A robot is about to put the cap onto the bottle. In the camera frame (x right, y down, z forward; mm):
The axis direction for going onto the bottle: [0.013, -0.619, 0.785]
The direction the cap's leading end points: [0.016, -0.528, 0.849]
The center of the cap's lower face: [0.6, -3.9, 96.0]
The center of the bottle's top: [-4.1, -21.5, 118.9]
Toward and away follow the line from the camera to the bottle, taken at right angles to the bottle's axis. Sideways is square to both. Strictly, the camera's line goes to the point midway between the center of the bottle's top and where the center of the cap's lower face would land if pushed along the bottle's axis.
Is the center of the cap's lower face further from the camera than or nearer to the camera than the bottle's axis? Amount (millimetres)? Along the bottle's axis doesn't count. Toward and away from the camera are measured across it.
nearer, 1 mm
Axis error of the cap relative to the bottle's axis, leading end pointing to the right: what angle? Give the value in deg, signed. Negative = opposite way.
+1
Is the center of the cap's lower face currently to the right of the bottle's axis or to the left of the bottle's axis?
right
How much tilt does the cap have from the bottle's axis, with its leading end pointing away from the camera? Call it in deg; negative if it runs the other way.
+6
